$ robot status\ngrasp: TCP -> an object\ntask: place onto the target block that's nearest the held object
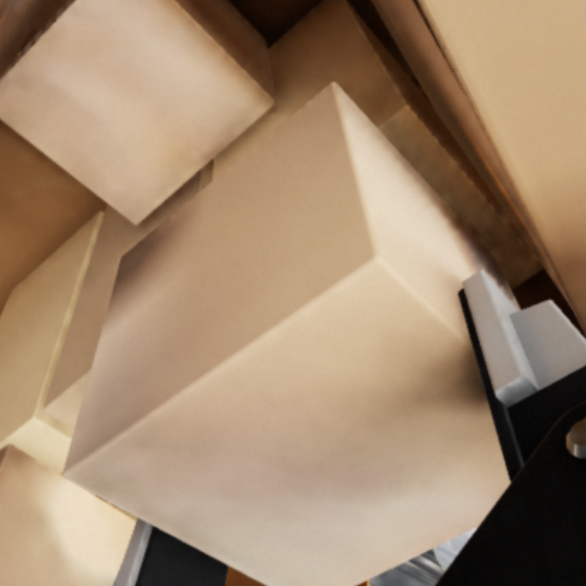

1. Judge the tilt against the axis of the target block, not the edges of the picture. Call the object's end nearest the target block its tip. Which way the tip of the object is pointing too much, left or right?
It points too much to the right.
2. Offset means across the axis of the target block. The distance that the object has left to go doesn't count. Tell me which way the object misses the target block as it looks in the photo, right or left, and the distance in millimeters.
Left, 14 millimeters
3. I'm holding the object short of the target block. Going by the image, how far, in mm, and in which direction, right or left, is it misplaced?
14 mm, left
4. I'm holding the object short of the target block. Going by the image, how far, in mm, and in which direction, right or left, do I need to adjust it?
14 mm, right
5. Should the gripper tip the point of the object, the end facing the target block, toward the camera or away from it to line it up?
Away from it
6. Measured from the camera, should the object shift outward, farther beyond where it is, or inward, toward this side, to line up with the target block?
Outward
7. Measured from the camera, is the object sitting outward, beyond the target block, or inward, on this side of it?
Inward
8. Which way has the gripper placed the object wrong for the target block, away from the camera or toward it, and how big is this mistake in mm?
Toward the camera, 9 mm.
